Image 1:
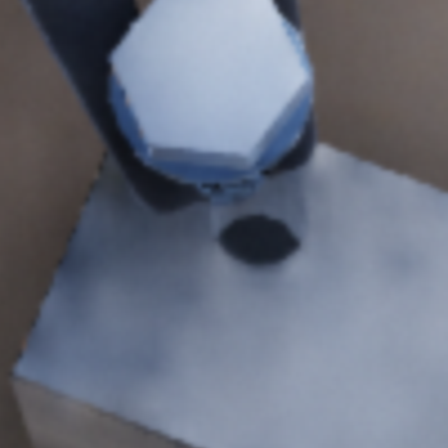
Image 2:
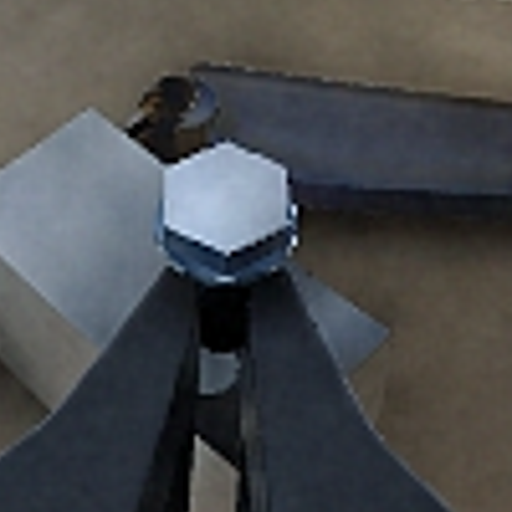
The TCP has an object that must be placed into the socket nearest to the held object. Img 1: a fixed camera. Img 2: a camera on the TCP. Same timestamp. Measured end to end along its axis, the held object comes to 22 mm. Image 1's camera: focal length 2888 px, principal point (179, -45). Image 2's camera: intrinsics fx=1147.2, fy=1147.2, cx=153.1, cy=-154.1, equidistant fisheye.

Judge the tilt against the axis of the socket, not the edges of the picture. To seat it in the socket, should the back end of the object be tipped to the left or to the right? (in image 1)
right

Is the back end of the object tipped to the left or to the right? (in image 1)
left
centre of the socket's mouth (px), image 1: (259, 217)
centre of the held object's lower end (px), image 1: (223, 163)
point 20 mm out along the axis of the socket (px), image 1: (265, 142)
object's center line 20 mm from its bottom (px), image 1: (209, 74)
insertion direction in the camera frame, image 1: [0.01, 0.32, 0.95]
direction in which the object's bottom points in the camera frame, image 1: [0.05, 0.33, 0.94]
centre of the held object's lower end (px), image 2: (223, 327)
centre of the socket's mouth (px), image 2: (206, 366)
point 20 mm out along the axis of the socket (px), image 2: (198, 260)
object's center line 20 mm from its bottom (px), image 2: (226, 207)
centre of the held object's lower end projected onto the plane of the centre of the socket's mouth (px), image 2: (225, 382)
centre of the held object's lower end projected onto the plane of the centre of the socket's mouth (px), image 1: (222, 203)
